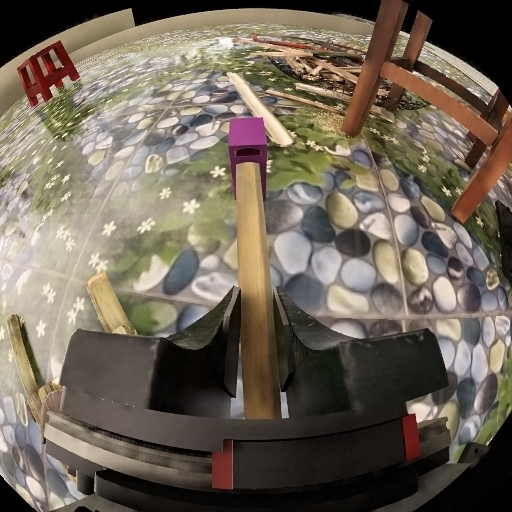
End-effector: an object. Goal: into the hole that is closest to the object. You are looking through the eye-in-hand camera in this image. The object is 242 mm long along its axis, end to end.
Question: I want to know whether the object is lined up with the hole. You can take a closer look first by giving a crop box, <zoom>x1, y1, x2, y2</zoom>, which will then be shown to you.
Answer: <zoom>200, 140, 300, 240</zoom>
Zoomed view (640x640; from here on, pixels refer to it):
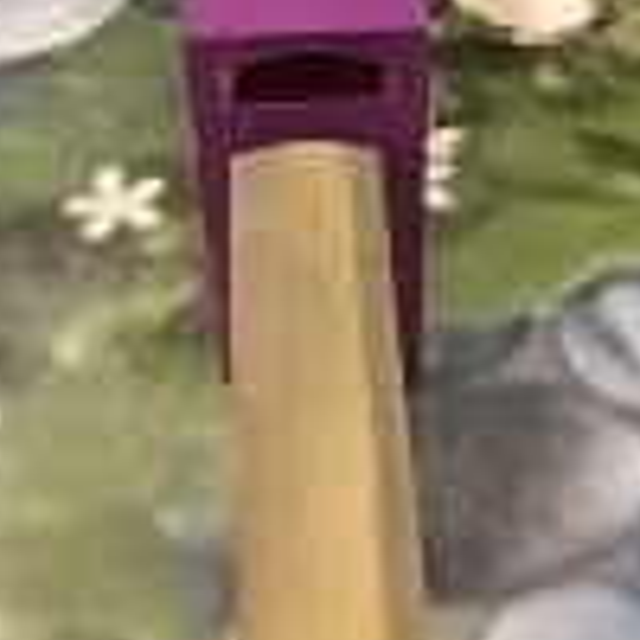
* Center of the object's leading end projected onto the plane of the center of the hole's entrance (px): (301, 96)
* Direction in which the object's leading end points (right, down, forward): [-0.06, -0.89, 0.46]
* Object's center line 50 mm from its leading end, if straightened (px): (317, 413)
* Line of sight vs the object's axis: 40.2°
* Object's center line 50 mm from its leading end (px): (319, 411)
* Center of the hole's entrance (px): (307, 77)
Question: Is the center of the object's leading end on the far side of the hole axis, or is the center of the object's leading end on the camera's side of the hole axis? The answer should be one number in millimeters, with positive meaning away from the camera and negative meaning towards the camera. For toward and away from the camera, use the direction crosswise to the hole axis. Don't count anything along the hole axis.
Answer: 3.8
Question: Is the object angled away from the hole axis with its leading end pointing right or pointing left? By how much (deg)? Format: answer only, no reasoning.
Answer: Left, 0.2°
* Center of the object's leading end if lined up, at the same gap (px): (310, 140)
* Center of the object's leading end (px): (304, 159)
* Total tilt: 0.3°
